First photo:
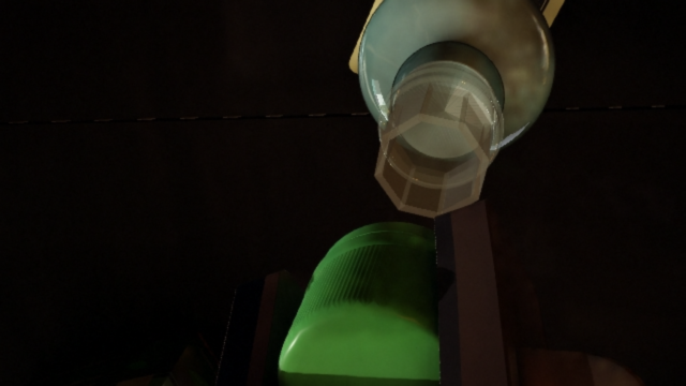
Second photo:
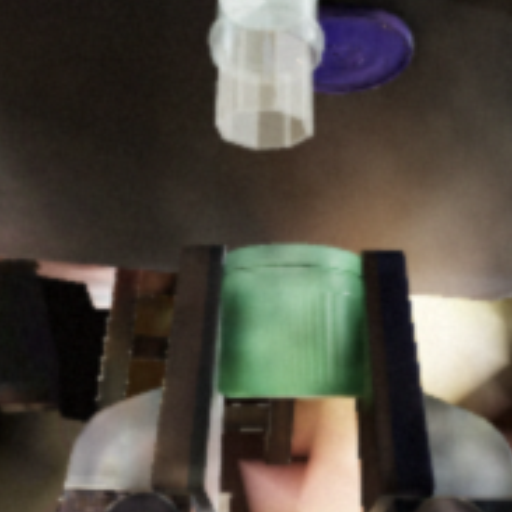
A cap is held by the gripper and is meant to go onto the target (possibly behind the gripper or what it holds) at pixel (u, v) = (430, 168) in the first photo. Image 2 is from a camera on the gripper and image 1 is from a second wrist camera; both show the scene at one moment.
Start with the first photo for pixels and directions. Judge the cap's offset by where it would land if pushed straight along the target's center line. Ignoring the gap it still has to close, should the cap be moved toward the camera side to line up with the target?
Yes
